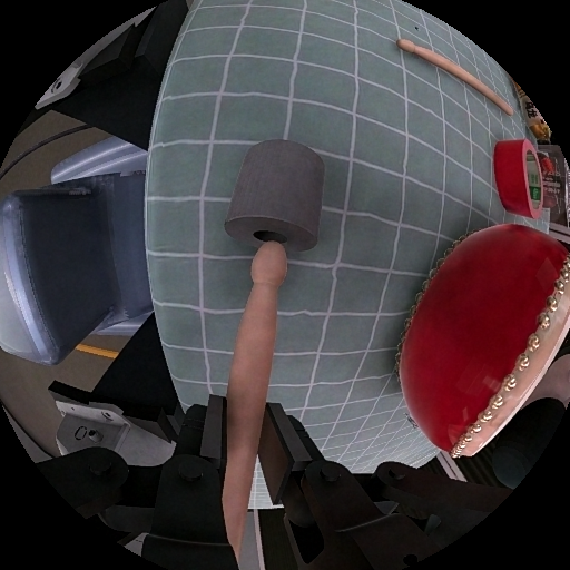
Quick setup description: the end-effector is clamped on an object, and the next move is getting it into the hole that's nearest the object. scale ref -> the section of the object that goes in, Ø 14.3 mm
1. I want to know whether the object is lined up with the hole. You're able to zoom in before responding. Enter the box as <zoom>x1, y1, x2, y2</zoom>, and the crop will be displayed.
<zoom>180, 170, 360, 350</zoom>
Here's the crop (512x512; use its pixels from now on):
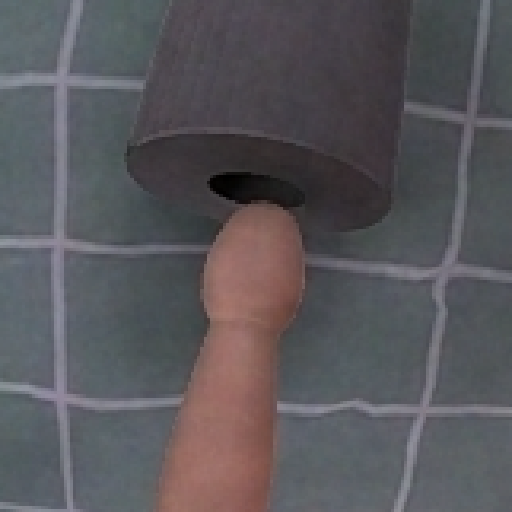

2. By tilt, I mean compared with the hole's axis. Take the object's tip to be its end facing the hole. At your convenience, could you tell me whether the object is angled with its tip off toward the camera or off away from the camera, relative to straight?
Away

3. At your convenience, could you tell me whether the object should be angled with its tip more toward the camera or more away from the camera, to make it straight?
Toward

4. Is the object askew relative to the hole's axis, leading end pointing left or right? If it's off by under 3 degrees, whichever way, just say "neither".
neither

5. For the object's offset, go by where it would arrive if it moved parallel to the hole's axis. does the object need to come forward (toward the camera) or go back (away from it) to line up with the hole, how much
back, 10 mm
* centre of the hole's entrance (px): (256, 191)
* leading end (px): (268, 207)
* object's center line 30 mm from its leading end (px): (229, 409)
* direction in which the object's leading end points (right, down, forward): [0.16, -0.95, 0.26]

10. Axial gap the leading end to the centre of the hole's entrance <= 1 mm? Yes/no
no
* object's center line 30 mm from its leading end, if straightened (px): (233, 411)
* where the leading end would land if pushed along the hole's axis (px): (274, 173)
